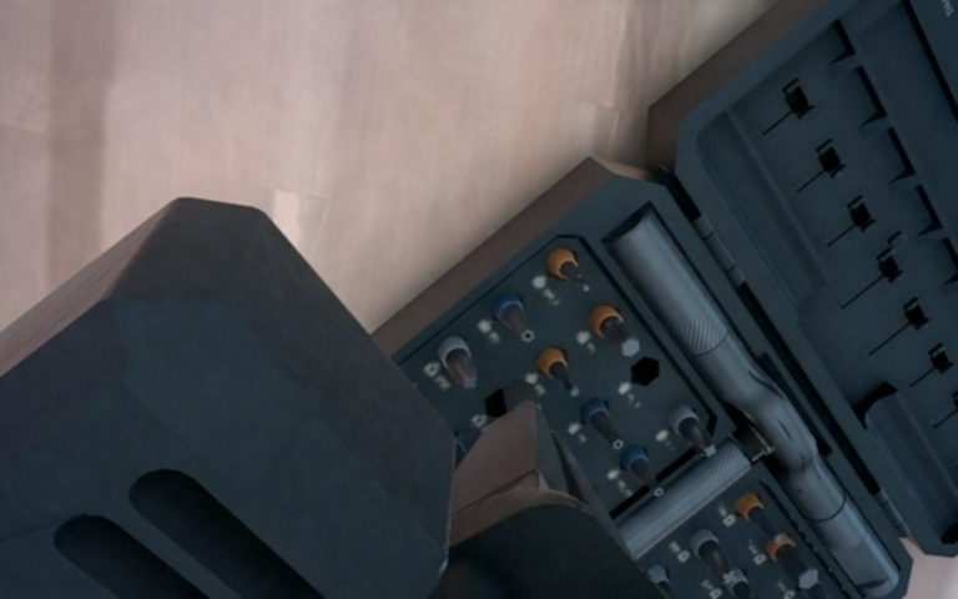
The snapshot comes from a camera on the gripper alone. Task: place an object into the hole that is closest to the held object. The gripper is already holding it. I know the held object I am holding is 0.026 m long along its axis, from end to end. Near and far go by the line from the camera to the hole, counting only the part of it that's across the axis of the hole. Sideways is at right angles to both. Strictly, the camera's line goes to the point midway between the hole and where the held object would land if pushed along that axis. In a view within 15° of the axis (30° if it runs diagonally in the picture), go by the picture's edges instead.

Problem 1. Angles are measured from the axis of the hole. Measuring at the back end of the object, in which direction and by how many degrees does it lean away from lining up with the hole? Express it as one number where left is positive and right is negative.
+7°

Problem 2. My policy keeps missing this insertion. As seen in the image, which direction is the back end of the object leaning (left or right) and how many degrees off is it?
Left, 7 degrees

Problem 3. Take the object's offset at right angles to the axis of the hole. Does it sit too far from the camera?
No.

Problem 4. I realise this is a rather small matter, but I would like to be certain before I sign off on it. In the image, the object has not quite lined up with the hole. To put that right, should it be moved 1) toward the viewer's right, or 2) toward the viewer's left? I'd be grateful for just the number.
2
